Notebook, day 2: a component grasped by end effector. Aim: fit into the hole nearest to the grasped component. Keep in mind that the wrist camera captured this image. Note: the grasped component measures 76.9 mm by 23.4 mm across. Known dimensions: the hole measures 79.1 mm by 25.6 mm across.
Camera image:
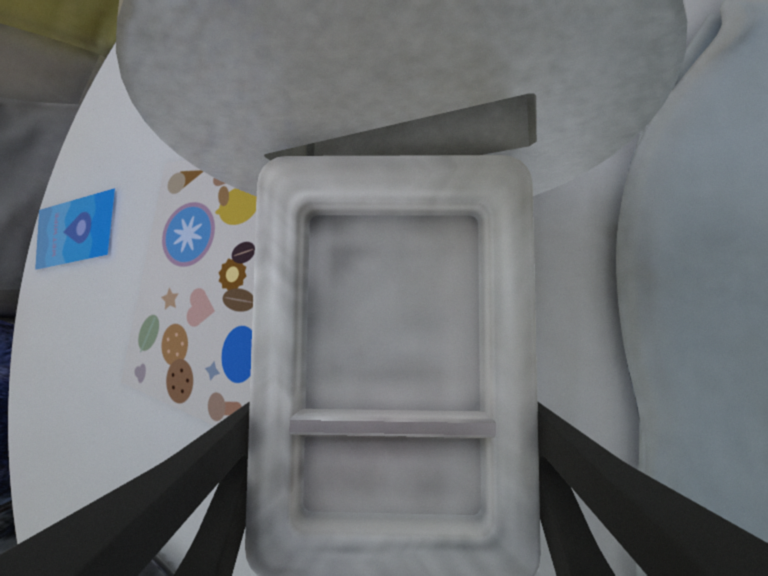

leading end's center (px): (393, 169)
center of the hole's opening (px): (394, 150)
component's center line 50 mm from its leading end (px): (392, 333)
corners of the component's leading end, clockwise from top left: (268, 153), (521, 152), (497, 182), (291, 183)
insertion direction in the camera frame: [0.01, -0.99, 0.13]
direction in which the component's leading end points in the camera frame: [0.01, -1.00, 0.07]
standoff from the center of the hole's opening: 5 mm
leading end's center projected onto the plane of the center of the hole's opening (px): (393, 154)
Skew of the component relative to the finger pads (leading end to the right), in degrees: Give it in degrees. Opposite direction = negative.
+1
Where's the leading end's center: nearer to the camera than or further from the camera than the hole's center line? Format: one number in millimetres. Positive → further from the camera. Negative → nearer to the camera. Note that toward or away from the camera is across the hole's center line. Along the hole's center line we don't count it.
+3
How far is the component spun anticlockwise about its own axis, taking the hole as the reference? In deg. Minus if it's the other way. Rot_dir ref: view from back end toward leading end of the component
-21
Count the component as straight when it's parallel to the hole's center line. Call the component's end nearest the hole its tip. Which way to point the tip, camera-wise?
Away from the camera.
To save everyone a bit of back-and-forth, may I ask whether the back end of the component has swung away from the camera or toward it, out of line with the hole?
Away
